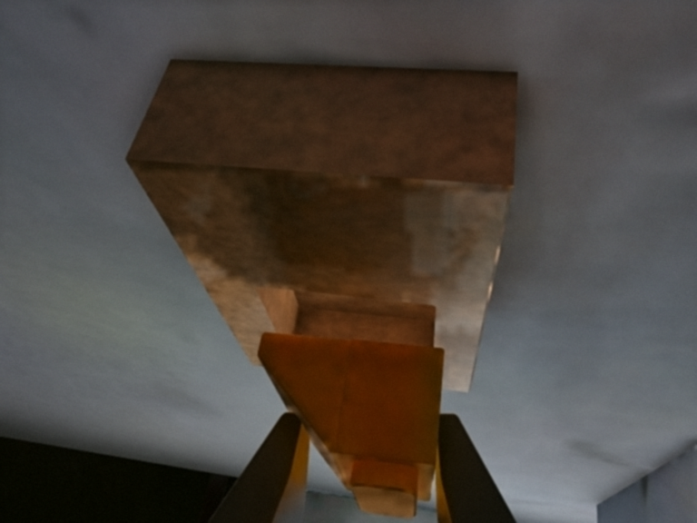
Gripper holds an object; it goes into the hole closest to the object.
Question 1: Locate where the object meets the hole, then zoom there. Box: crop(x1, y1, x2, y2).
crop(150, 103, 570, 523)
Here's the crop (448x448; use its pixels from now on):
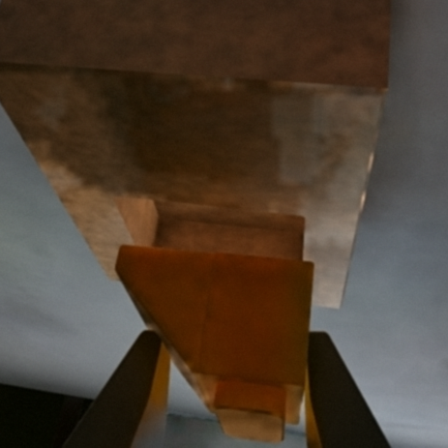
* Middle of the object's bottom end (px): (222, 287)
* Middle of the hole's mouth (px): (215, 247)
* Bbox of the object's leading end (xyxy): [119, 241, 314, 324]
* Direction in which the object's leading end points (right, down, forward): [0.14, -0.85, 0.50]
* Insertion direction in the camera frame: [0.17, -0.85, 0.50]
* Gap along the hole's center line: 12.4 mm
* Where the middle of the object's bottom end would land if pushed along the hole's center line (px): (232, 226)

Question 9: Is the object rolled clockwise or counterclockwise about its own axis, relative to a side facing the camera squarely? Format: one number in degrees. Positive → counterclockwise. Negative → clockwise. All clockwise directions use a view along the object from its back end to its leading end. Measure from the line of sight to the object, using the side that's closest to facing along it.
7.1

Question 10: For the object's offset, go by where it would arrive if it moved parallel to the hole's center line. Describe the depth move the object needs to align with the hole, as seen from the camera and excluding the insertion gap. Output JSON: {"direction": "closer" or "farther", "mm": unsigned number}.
{"direction": "farther", "mm": 11.1}

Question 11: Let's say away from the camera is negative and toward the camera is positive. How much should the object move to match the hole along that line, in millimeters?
-11.1 mm

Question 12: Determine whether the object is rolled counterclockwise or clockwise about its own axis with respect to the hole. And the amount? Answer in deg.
0.7° clockwise

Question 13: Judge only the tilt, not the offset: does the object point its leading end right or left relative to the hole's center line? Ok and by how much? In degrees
1.4° left

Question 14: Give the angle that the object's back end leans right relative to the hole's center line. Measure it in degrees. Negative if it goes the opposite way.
1.4
